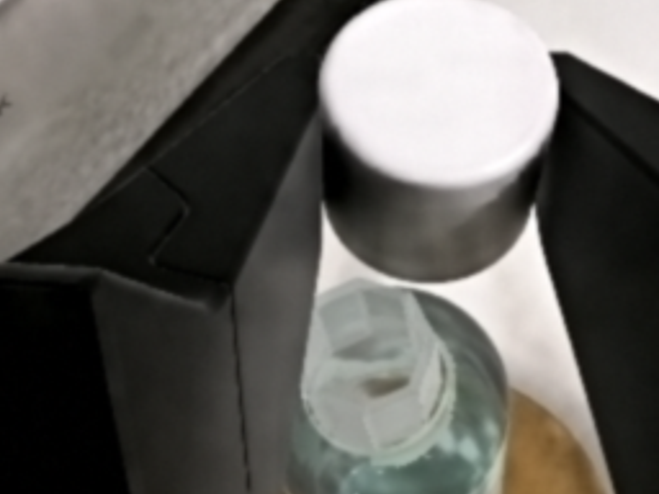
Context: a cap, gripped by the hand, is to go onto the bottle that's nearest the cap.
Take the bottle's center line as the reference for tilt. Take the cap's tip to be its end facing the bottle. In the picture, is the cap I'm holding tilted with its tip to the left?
Yes
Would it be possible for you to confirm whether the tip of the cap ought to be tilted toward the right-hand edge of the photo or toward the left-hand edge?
It ought to be tilted toward the right-hand edge.
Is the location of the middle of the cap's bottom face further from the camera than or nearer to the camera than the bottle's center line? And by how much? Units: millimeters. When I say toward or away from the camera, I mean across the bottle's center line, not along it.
Further, 10.6 mm
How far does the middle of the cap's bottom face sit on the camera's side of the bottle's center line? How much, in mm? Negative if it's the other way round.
-10.6
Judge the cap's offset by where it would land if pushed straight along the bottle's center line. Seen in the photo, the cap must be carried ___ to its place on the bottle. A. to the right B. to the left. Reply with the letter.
B
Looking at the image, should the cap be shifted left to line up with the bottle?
Yes
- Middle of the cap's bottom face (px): [427, 189]
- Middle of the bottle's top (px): [360, 345]
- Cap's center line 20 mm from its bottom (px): [439, 84]
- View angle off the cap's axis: 29.3 degrees
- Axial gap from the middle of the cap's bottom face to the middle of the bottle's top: 16.1 mm
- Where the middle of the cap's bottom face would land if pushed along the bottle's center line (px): [433, 250]
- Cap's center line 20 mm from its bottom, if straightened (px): [417, 88]
